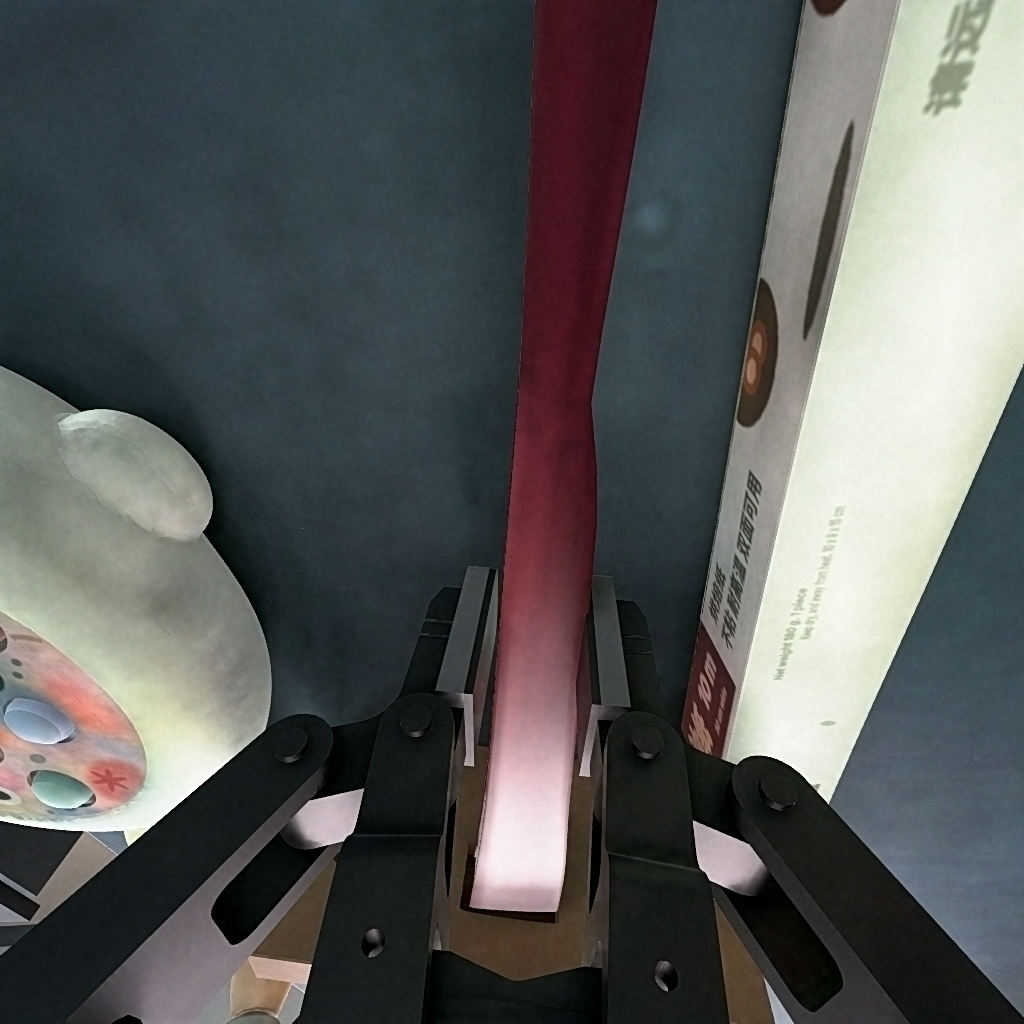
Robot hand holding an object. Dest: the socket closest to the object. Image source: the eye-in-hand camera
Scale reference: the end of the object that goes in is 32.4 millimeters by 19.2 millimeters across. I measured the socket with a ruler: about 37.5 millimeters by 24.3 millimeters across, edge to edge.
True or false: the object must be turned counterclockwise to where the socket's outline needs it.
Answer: False
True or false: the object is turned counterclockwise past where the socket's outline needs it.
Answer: True
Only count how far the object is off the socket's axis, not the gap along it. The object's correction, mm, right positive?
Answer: -1 mm
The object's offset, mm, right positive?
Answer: 1 mm
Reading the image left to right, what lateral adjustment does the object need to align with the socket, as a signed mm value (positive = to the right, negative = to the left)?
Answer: -1 mm
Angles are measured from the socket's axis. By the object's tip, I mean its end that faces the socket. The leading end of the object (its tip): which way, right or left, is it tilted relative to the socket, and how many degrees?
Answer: Right, 3°
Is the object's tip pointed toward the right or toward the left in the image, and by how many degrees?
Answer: Toward the right, 3°
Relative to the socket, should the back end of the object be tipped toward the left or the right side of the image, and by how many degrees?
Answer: Toward the right side, 3 degrees
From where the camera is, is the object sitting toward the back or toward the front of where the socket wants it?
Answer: front
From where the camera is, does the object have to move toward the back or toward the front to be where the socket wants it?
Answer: back
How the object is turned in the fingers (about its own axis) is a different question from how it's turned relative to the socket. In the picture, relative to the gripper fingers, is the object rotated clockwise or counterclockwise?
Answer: It's rotated counterclockwise.
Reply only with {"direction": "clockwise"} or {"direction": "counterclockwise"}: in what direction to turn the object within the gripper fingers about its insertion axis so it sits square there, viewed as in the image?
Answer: {"direction": "clockwise"}
